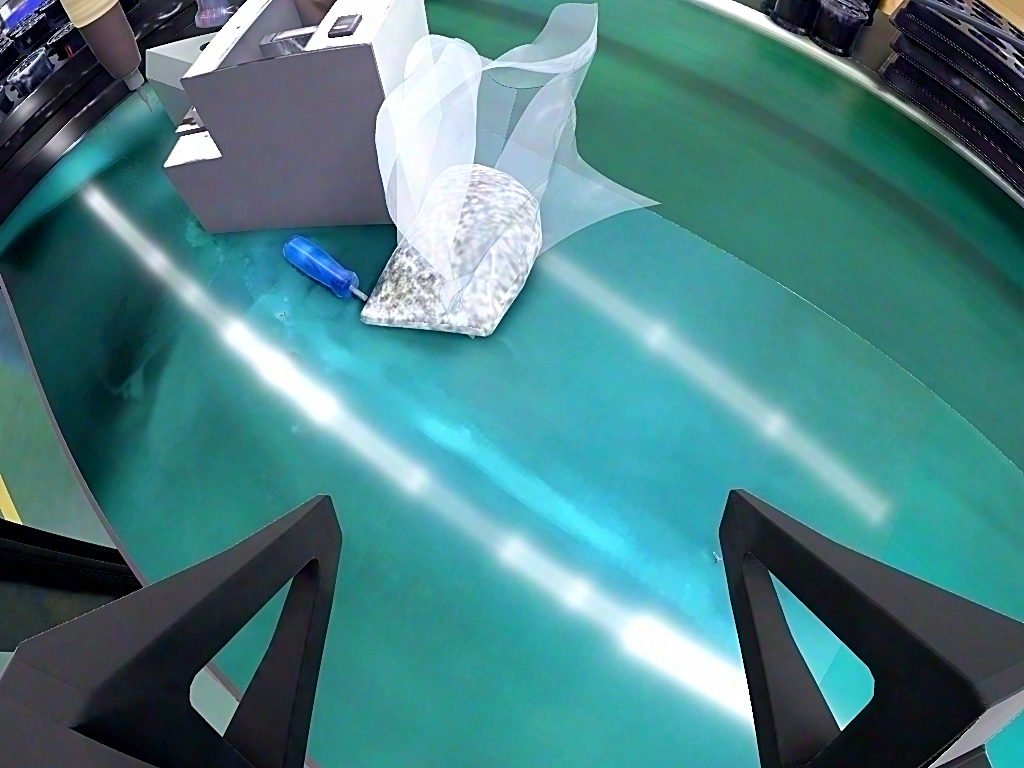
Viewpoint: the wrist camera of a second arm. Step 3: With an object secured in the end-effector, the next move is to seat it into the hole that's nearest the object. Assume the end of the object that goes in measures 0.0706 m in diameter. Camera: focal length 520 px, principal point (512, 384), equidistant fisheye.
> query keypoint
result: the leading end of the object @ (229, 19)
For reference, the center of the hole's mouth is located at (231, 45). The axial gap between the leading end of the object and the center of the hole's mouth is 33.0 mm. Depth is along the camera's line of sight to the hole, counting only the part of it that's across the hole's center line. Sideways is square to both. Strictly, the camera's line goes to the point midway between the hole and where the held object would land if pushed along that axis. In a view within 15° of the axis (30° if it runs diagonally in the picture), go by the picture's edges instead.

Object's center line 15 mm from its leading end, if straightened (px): (230, 6)
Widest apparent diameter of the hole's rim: 64 px
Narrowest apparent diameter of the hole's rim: 15 px
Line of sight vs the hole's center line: 76°
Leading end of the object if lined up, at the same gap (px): (234, 17)
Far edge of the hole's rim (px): (232, 38)
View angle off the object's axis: 82°

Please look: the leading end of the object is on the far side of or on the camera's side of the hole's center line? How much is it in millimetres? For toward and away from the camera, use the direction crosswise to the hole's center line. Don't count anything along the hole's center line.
Hard to tell from this view: probably between 13 mm to the camera's side and 6 mm to the far side. I'd look again from closer, or from another side.
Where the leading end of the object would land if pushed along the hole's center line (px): (226, 48)
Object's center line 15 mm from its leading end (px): (228, 6)

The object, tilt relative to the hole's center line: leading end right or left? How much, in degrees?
9° right
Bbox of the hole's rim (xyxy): [199, 38, 263, 54]
